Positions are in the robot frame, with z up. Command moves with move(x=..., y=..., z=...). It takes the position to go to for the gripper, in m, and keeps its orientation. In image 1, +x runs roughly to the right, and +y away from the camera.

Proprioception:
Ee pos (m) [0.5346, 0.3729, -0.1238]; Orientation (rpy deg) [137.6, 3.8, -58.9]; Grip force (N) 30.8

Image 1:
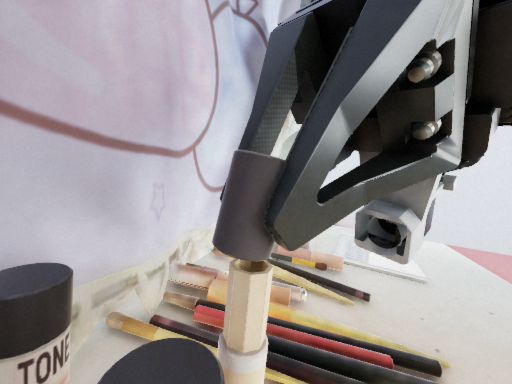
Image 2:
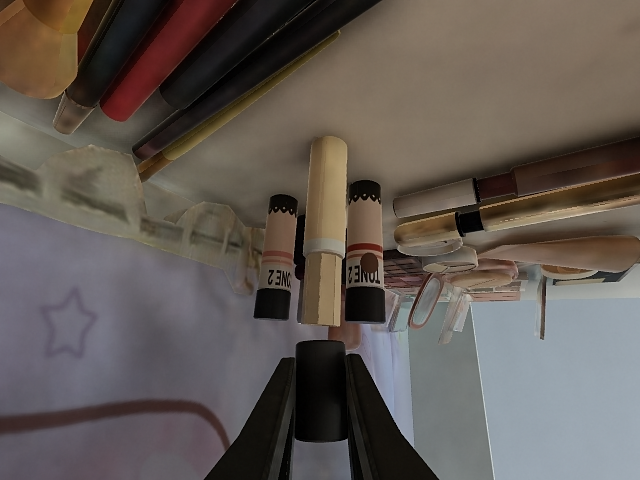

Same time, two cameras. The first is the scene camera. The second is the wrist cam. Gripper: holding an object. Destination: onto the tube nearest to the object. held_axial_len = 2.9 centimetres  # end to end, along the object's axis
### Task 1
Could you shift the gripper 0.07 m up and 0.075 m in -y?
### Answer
move(x=0.5346, y=0.2979, z=-0.0538)
